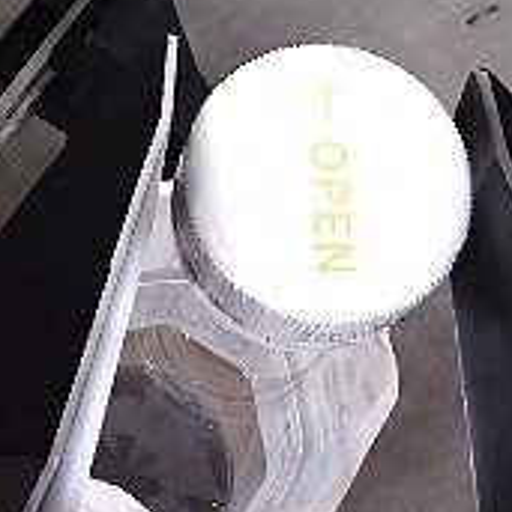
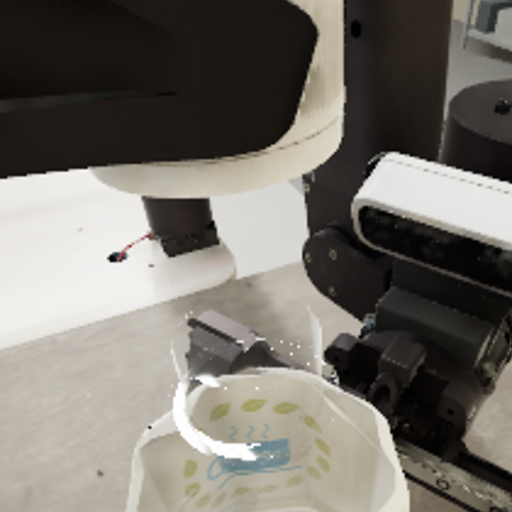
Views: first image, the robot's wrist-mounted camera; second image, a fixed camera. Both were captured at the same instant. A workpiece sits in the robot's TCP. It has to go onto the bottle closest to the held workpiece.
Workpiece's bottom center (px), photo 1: (306, 218)
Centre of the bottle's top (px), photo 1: (262, 284)
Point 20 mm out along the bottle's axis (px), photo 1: (294, 238)
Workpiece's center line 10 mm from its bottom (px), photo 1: (323, 191)
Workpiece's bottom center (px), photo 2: (216, 143)
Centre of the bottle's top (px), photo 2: (246, 335)
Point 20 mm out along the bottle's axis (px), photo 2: (230, 220)
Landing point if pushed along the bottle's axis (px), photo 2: (243, 332)
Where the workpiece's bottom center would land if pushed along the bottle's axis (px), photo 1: (256, 289)
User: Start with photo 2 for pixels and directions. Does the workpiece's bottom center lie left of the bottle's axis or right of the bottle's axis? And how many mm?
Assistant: 0 mm
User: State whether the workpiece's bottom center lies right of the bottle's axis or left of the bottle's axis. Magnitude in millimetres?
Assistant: 0 mm
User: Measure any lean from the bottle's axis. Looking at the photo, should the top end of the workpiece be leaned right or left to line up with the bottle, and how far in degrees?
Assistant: Right, 2°
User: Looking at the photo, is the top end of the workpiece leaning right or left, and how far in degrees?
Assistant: Left, 2°
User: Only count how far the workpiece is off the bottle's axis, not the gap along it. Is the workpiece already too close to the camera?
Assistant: No
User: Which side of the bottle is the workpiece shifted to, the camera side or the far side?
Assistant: The far side, 1 mm.
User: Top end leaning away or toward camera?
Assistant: away
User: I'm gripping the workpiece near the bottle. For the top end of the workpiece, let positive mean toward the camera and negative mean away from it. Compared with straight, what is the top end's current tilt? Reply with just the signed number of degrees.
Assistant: -3
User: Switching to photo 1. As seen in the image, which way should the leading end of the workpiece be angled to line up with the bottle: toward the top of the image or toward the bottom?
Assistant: bottom
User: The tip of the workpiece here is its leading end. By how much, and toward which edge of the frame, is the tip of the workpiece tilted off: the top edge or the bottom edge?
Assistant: 2° toward the top edge
